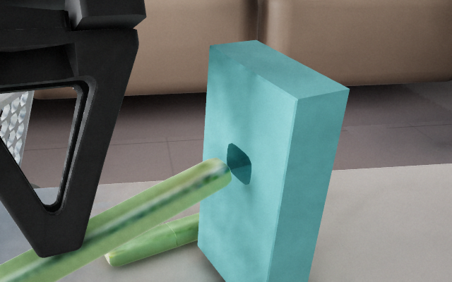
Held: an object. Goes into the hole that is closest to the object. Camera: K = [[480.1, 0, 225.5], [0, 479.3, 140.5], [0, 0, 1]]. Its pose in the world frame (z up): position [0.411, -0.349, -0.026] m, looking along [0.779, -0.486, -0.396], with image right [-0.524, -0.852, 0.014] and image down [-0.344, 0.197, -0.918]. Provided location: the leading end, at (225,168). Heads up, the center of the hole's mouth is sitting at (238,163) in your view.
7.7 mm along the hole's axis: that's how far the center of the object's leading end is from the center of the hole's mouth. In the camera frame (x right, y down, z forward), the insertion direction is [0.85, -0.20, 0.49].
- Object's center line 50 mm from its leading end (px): (116,226)
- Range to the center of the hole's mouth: 20.7 cm
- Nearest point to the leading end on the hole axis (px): (223,167)
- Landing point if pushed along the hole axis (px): (240,164)
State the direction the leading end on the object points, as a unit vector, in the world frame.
[0.00, -0.97, 0.25]
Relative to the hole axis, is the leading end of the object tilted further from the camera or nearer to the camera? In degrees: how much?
Nearer, 8°
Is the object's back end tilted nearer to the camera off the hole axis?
No
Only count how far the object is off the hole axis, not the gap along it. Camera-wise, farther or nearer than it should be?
Nearer
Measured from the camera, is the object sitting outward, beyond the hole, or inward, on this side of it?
Inward
